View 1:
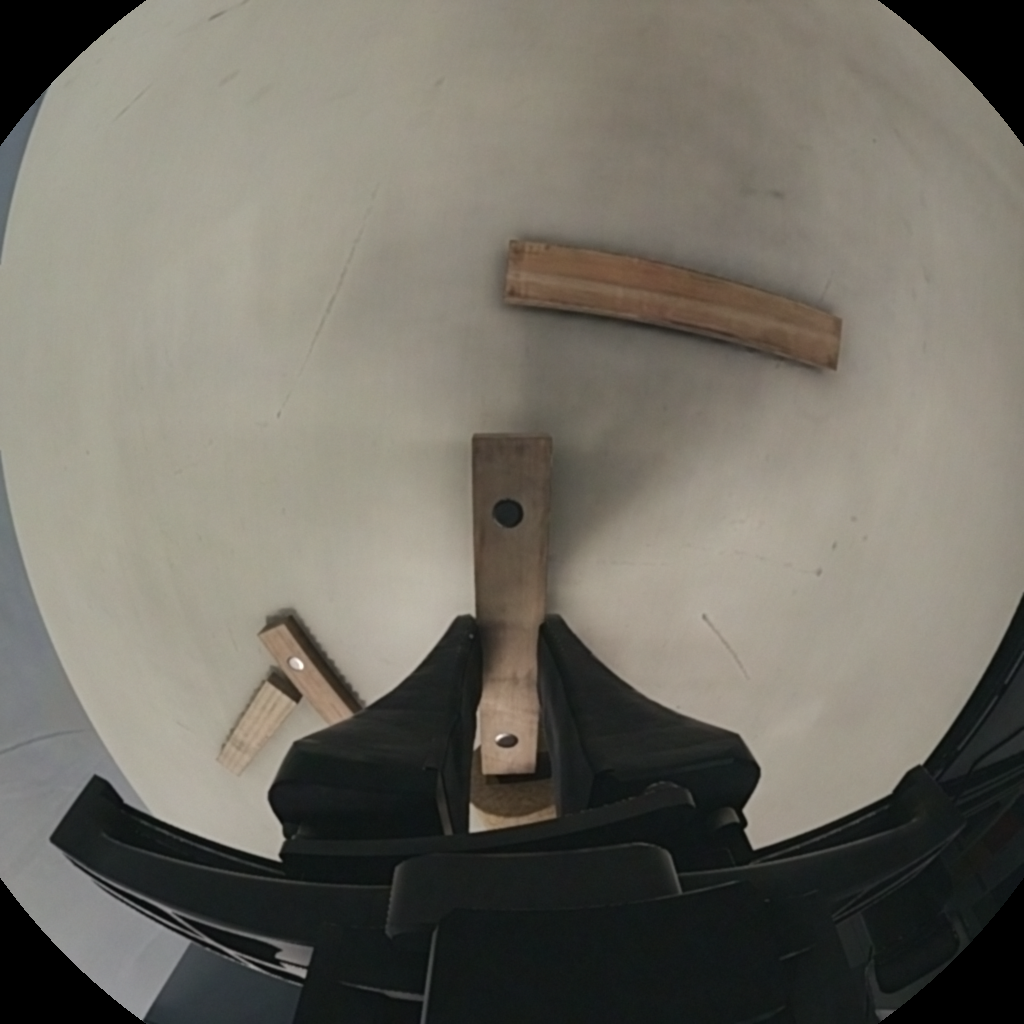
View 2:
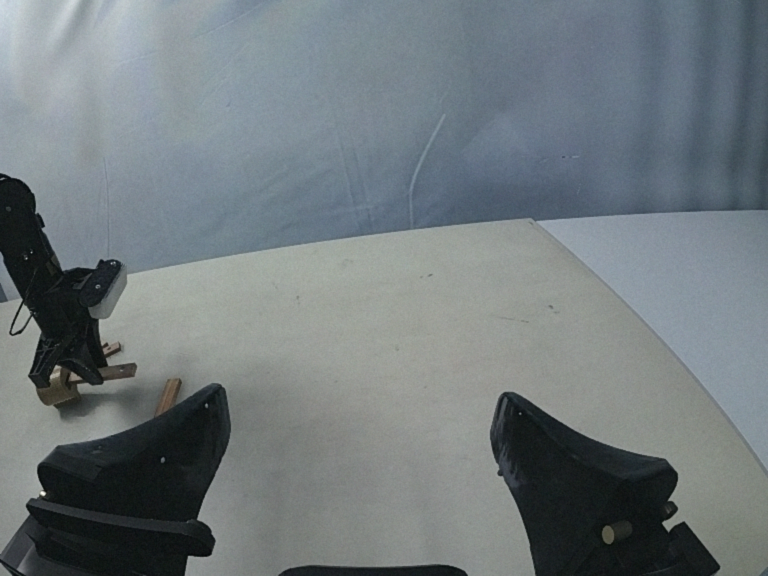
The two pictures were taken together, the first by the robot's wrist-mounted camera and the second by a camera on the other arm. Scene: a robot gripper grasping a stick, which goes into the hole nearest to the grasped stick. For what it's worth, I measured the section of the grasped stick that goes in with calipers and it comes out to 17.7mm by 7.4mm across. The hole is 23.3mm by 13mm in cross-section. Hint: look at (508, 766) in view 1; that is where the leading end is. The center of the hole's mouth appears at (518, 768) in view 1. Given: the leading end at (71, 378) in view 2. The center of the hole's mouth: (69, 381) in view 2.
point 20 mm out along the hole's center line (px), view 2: (80, 377)
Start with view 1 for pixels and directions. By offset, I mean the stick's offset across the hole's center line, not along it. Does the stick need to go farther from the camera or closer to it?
Farther from the camera, by 1.5 mm.
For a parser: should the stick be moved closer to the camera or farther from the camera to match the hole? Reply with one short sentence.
It should be moved farther from the camera.
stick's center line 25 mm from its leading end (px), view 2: (84, 376)
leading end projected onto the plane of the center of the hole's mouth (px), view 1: (512, 774)
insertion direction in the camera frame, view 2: [-0.88, 0.31, -0.35]
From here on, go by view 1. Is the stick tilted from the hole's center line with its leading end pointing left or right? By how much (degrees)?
13.5° left
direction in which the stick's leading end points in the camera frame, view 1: [-0.01, 0.95, 0.31]
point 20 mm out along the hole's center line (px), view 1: (504, 733)
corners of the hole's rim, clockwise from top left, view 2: (68, 372), (73, 379), (70, 391), (64, 384)
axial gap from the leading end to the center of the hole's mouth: 5.0 mm
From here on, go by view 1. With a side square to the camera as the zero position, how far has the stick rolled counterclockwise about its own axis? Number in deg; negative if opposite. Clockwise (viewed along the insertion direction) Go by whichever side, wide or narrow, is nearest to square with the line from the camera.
1.8
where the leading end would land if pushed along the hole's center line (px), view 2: (68, 379)
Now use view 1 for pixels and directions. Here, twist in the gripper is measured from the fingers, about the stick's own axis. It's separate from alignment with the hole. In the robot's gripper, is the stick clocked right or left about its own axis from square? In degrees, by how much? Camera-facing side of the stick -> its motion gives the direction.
0.3° right
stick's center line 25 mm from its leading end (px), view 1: (508, 717)
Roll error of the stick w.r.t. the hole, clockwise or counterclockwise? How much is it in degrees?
4.4° counterclockwise
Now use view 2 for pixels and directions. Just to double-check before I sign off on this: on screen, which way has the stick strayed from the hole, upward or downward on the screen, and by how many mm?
Upward, 3.3 mm
